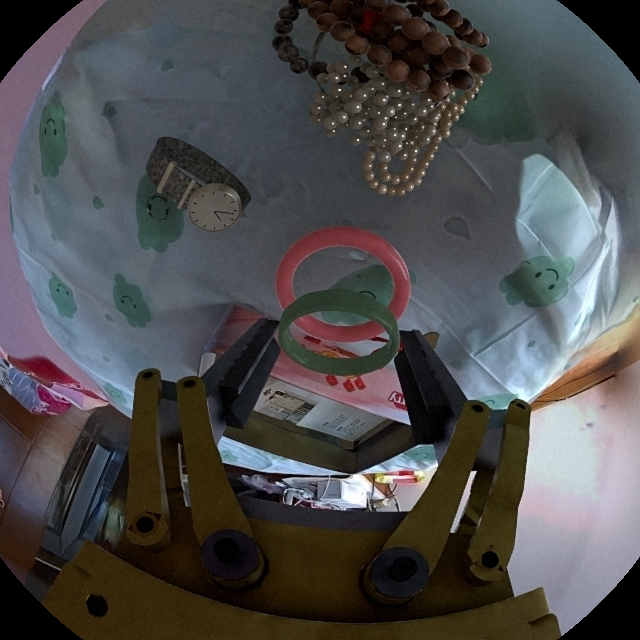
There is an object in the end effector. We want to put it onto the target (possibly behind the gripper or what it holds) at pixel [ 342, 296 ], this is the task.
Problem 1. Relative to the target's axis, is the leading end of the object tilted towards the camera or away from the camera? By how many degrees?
towards, 10°
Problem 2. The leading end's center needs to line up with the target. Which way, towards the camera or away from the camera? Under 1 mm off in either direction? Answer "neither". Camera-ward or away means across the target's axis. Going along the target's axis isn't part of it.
towards
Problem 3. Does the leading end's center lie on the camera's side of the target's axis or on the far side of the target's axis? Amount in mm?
far side, 10.5 mm
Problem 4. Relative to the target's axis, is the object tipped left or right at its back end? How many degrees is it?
left, 1°
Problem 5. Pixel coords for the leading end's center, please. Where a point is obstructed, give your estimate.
(339, 329)
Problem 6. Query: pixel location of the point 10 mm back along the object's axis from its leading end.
(338, 344)
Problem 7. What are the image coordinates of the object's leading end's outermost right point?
(397, 335)
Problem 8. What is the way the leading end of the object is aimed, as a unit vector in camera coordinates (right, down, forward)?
[0.13, -0.77, 0.63]
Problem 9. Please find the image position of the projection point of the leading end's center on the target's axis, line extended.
(340, 316)
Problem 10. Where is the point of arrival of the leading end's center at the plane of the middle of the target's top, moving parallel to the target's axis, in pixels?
(341, 310)
